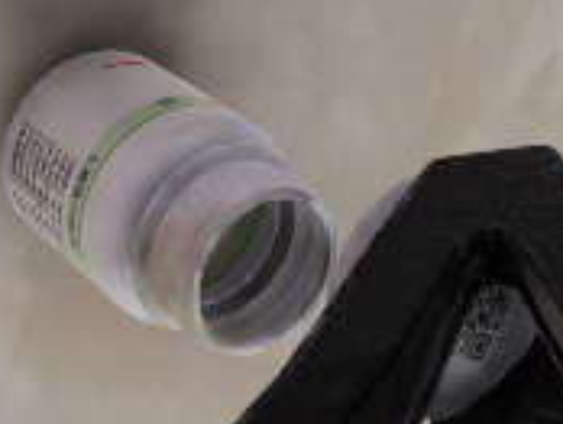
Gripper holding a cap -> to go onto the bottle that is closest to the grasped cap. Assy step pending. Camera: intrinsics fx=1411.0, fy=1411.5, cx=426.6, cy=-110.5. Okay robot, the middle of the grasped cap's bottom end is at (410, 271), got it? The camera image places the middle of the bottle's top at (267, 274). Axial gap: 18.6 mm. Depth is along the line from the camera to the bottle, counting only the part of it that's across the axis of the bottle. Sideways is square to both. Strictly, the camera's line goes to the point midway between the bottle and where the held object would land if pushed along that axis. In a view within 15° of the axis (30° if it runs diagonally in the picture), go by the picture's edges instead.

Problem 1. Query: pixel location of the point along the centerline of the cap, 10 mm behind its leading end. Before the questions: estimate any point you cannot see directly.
(469, 311)
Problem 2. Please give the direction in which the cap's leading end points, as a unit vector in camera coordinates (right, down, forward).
[-0.67, -0.26, 0.70]
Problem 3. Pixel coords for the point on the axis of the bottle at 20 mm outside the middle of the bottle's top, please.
(364, 347)
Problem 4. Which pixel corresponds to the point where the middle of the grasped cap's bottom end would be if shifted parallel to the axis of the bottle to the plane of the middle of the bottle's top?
(318, 209)
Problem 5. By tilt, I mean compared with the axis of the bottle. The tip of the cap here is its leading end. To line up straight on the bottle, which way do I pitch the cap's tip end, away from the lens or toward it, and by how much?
Away from the lens, 4°
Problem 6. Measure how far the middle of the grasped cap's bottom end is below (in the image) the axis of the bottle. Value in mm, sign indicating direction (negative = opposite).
-10.0
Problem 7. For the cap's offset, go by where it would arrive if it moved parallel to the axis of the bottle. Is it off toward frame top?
Yes
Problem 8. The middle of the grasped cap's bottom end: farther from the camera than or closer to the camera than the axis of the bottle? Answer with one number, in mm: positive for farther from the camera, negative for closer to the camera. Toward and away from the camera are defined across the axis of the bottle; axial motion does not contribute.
1.1
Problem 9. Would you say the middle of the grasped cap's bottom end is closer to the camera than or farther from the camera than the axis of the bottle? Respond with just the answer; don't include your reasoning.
farther
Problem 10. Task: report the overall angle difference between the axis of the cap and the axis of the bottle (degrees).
4
